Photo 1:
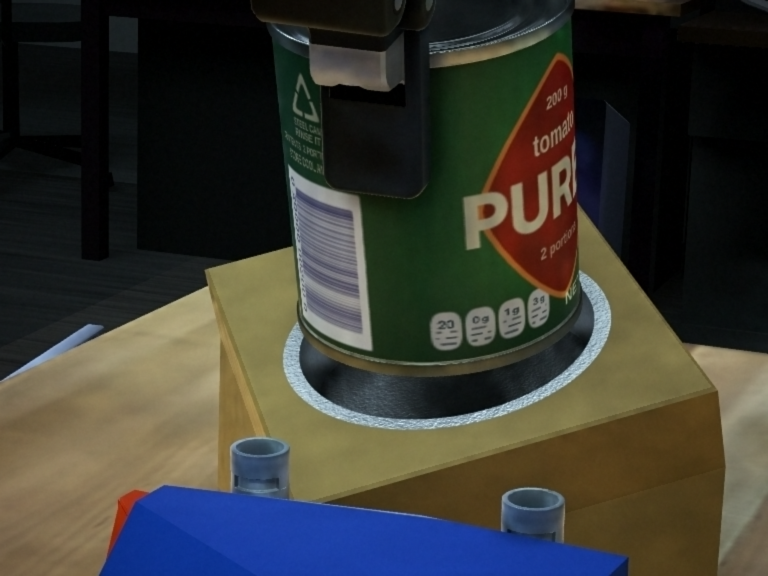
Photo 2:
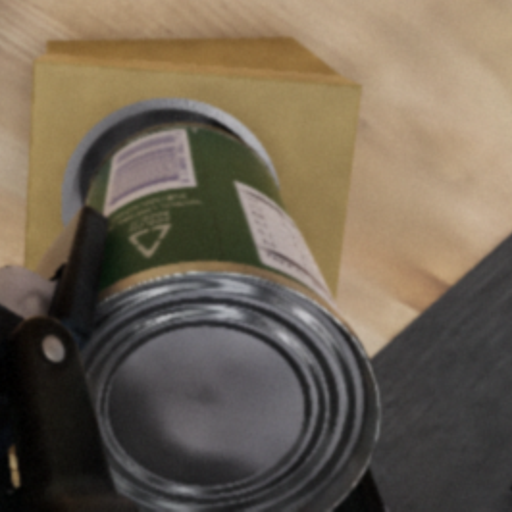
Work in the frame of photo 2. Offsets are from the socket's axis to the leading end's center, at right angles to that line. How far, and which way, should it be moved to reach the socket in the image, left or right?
4.3 mm left

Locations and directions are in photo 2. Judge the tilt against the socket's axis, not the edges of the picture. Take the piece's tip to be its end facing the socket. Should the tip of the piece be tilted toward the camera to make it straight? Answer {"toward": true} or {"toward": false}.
{"toward": false}

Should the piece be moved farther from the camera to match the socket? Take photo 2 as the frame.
No

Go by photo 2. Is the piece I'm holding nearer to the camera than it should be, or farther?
It's farther than it should be.

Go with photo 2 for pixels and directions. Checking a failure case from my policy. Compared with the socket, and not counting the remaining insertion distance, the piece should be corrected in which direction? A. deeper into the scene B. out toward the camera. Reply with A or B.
B
